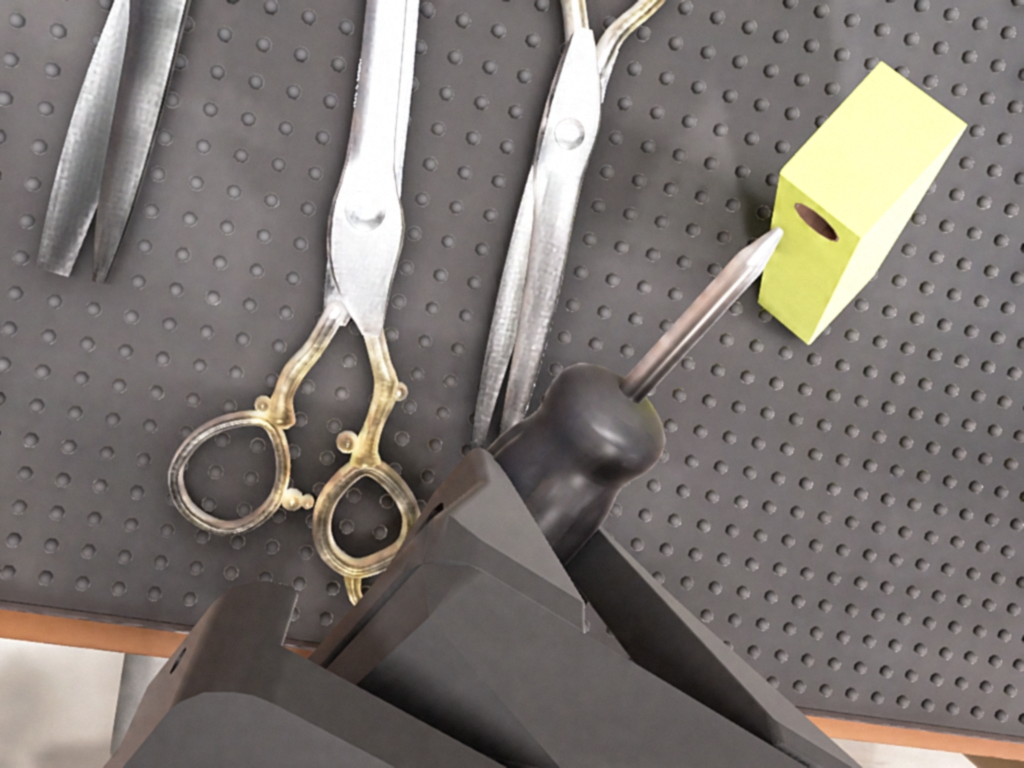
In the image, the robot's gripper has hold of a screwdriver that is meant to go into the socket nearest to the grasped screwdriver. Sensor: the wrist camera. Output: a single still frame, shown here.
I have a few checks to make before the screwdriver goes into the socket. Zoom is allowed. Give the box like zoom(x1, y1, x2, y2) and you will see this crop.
zoom(600, 140, 920, 460)
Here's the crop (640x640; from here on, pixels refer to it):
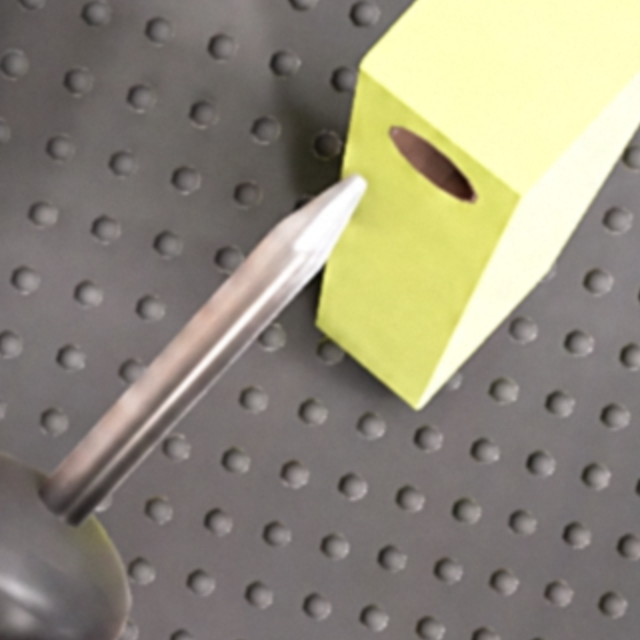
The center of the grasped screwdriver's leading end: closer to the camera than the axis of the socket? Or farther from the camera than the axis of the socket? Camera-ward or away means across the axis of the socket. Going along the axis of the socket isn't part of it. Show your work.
Leading end at (361, 177), socket at (432, 164)
Gap along the axis ≈ 5.4 mm
Pushed straight in, it lands at (408, 126)
Its miss has a component of 13.5 px closer to the camera
Scale that way ≈ 3.53 px/mm
Offset = 13.5 / 3.53 = 3.8 mm
=> closer
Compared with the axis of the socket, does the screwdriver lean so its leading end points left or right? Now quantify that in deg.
0 deg
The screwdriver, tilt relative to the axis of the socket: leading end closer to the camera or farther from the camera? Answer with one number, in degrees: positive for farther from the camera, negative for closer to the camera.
-20
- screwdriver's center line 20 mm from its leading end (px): (192, 361)
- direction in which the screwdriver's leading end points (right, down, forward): [0.60, -0.70, -0.38]
